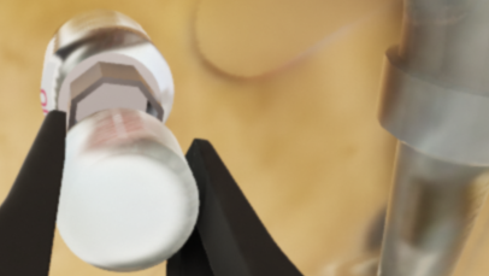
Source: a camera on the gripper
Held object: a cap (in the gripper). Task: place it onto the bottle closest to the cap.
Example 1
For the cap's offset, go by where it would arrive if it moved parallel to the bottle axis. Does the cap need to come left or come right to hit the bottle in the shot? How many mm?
Right, 1.6 mm
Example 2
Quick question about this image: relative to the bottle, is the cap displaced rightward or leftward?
It's displaced leftward.
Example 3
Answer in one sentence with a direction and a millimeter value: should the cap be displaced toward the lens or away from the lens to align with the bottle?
It should be displaced 6.8 mm toward the lens.
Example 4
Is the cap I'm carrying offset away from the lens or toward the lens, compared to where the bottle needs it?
It's offset away from the lens.
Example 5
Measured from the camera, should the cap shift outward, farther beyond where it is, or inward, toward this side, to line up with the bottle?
Inward
